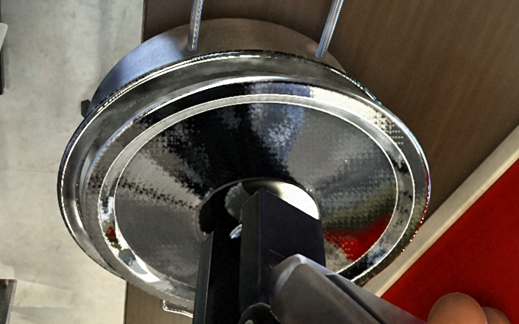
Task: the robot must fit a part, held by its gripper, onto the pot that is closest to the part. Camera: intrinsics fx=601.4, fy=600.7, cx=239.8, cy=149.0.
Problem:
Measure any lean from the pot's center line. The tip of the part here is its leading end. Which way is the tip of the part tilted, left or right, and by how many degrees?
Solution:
Right, 5 degrees

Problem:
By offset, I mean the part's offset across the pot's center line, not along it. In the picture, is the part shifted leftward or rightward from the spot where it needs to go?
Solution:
It's shifted rightward.

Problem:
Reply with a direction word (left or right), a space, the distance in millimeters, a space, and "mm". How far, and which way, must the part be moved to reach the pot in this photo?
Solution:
left 5.6 mm

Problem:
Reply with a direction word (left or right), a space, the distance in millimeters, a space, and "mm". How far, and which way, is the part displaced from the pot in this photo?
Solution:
right 5.6 mm
